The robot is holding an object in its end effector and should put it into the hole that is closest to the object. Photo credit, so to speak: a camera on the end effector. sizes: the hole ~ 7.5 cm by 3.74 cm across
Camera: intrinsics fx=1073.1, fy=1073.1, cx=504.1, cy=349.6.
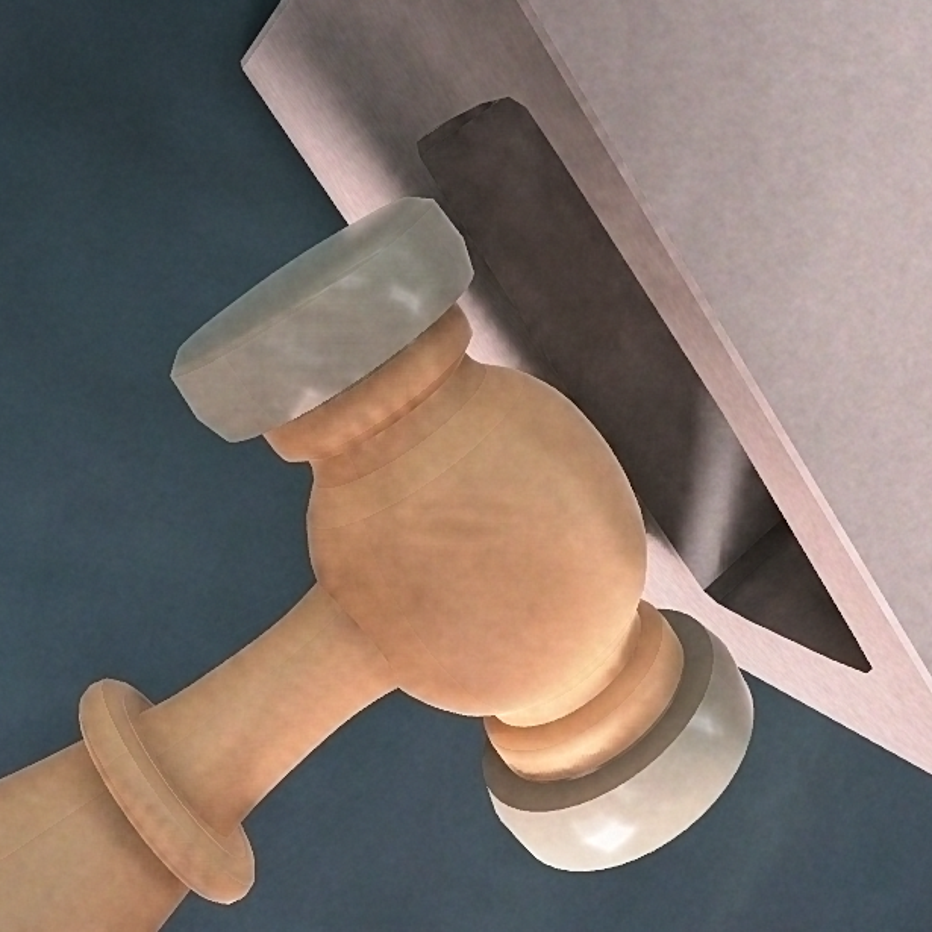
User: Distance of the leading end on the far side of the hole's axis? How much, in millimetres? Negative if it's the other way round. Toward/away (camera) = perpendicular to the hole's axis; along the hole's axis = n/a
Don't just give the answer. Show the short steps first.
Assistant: Leading end at (596, 439), hole at (632, 397)
Gap along the axis ≈ 5.0 mm
Pushed straight in, it lands at (627, 413)
Its miss has a component of 14.7 px away from the camera
Scale that way ≈ 2.8 px/mm
Offset = 14.7 / 2.8 = 5.2 mm
=> 5.2

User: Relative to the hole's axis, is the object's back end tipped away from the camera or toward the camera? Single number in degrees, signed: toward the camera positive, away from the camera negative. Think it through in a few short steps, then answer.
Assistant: Leading end at (596, 439)
50 mm back along its center line: (245, 724)
If it were straight, that would be at (247, 728)
The difference has a component of 0.3 px away from the camera
At about 1.09 px/mm, that's 0.3 / 1.09 = 0.3 mm
Its back end leans asin(0.3 / 50) = 0° that way
=> 0

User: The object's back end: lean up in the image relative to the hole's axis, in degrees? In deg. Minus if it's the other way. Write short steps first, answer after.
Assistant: Leading end at (596, 439)
50 mm back along its center line: (245, 724)
If it were straight, that would be at (247, 728)
The difference has a component of 4.0 px up in the image
At about 9.52 px/mm, that's 4.0 / 9.52 = 0.4 mm
Its back end leans asin(0.4 / 50) = 0° that way
=> 0

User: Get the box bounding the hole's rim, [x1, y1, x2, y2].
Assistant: [405, 83, 890, 688]

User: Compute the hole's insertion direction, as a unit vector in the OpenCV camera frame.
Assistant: [0.76, -0.59, 0.27]

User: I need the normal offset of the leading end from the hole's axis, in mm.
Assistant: 5.4
